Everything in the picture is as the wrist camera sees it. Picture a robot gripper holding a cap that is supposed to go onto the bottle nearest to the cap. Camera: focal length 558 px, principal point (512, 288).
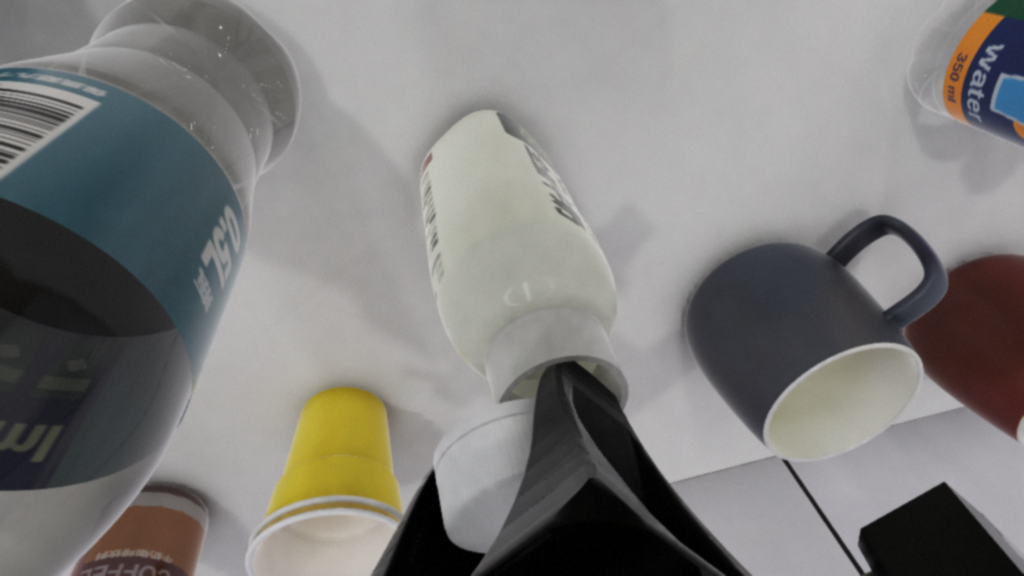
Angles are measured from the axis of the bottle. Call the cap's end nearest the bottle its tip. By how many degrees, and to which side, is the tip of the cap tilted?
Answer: 2° to the left
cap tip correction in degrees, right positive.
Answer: 2
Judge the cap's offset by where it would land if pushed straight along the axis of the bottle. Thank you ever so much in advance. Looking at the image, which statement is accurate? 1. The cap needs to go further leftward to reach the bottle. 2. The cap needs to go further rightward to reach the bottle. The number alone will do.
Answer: 2
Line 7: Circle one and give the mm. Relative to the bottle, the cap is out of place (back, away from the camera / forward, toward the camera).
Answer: Back, away from the camera, 6.8 mm
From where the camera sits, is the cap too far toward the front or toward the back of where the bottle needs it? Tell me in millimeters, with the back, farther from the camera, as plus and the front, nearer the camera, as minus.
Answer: +6.8 mm
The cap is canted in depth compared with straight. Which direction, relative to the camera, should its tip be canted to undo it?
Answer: Away from the camera
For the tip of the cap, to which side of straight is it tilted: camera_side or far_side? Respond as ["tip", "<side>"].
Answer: ["tip", "camera_side"]
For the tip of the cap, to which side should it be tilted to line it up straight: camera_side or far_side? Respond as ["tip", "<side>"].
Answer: ["tip", "far_side"]
